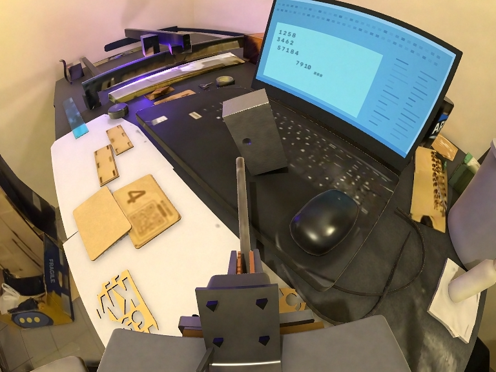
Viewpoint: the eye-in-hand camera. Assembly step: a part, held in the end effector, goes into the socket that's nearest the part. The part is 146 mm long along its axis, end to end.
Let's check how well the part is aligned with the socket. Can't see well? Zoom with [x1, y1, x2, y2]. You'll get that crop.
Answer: [180, 100, 280, 200]
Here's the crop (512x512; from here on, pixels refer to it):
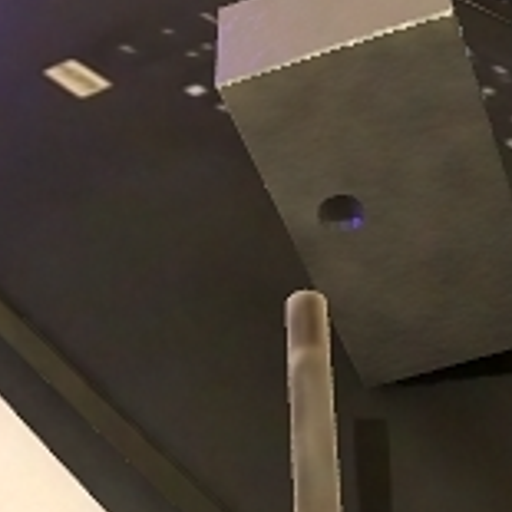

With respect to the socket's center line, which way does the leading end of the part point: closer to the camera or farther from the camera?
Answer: closer

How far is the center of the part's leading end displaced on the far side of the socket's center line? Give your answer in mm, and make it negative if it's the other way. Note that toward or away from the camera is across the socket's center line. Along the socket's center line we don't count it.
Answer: -3

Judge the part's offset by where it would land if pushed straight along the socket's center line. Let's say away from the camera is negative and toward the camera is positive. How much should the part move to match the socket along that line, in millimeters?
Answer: -3 mm

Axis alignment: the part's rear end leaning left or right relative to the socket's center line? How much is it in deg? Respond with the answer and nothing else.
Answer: 0.5 degrees left
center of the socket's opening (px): (340, 213)
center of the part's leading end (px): (306, 303)
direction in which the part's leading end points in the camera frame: [-0.06, -0.83, 0.55]
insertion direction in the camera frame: [-0.07, -0.76, 0.64]
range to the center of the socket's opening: 24.8 cm
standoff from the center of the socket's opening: 31 mm
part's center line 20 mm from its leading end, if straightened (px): (310, 376)
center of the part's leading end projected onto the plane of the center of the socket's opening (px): (300, 207)
